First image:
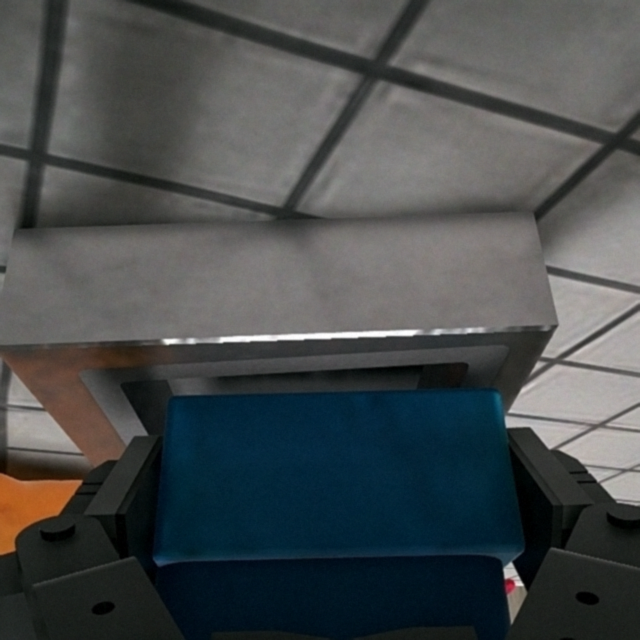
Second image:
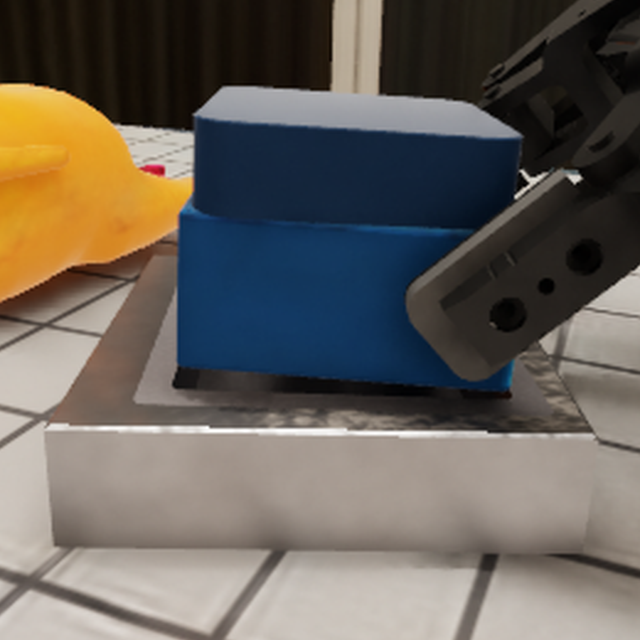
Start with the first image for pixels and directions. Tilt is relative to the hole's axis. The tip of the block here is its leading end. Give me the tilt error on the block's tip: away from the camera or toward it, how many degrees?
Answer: Away from the camera, 2°

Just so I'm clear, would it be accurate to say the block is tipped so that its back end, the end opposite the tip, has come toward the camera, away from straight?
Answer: Yes

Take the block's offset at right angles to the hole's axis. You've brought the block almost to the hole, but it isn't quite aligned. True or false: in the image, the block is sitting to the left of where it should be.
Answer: False

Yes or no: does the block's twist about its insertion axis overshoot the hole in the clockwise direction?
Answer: Yes

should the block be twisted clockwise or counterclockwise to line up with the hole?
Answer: counterclockwise

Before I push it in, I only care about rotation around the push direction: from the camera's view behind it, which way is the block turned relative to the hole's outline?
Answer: Clockwise
